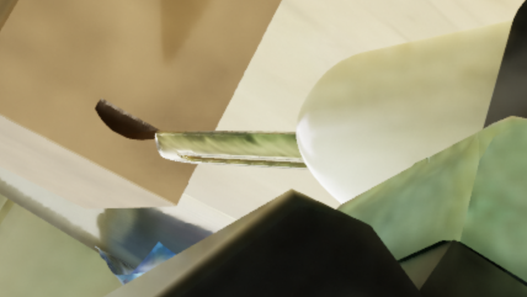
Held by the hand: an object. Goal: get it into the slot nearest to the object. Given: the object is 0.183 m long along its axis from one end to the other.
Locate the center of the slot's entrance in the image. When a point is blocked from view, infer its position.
(125, 124)
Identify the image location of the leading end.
(164, 155)
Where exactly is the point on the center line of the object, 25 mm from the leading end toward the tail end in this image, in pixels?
(229, 151)
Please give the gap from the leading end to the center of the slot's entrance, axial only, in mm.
8.4 mm
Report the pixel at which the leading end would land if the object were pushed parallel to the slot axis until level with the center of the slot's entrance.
(144, 157)
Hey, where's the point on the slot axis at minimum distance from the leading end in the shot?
(144, 121)
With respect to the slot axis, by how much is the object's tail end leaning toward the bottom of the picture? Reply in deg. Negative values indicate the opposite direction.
1
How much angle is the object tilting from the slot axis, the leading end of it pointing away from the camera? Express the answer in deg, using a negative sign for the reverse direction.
0
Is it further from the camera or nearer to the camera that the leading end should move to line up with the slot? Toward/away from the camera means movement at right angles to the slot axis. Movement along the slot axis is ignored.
Nearer
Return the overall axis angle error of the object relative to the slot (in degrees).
1°
